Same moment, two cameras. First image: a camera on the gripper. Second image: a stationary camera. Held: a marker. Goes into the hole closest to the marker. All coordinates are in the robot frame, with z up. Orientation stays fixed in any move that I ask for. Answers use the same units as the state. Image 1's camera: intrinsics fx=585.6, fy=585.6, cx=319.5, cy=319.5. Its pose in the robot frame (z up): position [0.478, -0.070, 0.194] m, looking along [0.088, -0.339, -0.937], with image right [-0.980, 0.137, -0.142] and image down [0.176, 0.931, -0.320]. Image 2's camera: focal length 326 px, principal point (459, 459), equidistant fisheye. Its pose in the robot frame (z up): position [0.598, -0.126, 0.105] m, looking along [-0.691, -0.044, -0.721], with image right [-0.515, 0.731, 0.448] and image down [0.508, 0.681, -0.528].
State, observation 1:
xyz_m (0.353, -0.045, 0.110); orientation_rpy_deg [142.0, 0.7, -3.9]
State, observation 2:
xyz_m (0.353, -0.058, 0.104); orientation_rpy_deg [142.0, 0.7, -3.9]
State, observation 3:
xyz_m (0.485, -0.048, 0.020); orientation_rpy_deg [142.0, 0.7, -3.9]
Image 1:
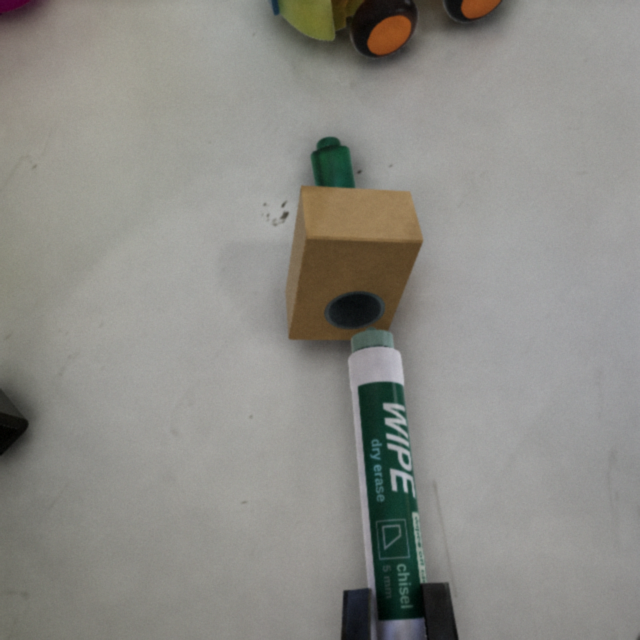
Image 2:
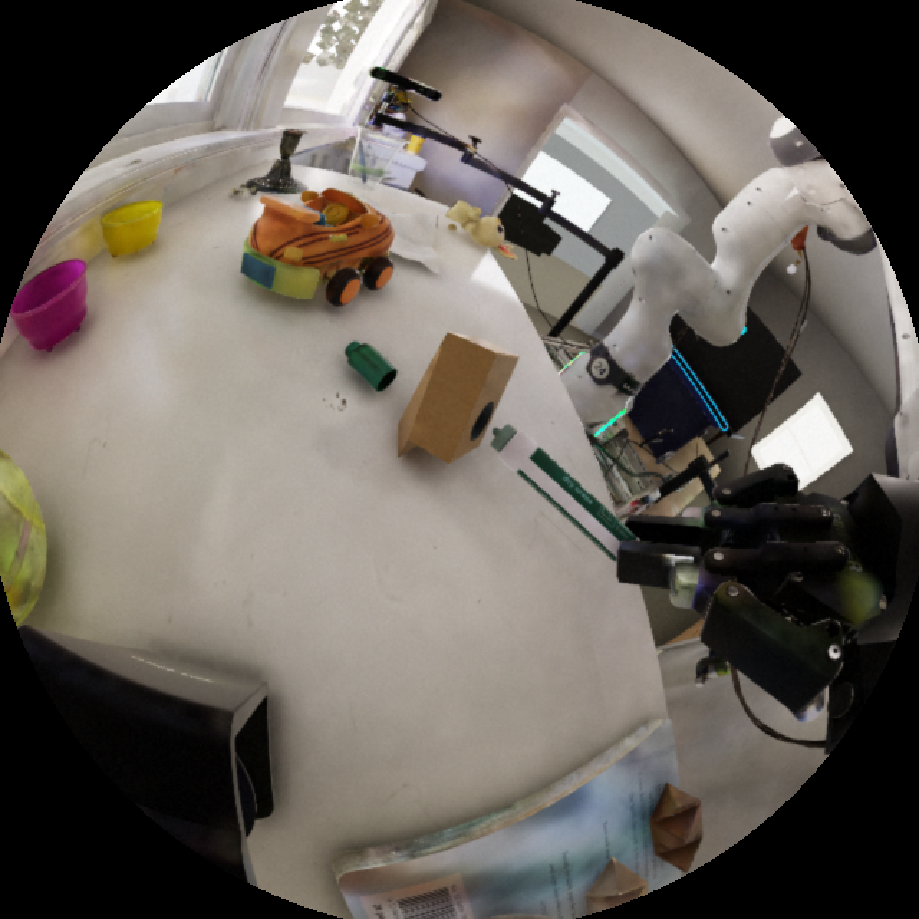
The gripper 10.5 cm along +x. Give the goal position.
(0.590, -0.048, 0.020)
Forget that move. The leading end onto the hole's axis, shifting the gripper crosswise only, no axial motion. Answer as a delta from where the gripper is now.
(0.004, -0.001, 0.004)
